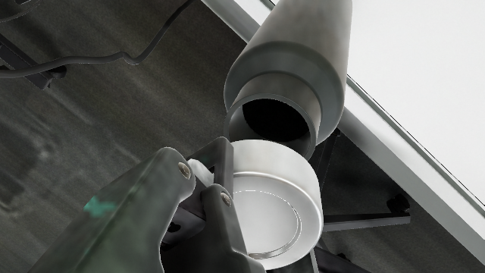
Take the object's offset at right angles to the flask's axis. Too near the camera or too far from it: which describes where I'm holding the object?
Too far from it.
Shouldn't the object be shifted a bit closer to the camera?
Yes
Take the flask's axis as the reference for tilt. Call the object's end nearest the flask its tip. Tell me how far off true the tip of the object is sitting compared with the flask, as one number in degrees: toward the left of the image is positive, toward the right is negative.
10°
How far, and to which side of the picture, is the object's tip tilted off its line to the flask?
10° to the left
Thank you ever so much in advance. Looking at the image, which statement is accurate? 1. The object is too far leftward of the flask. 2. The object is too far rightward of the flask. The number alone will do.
2
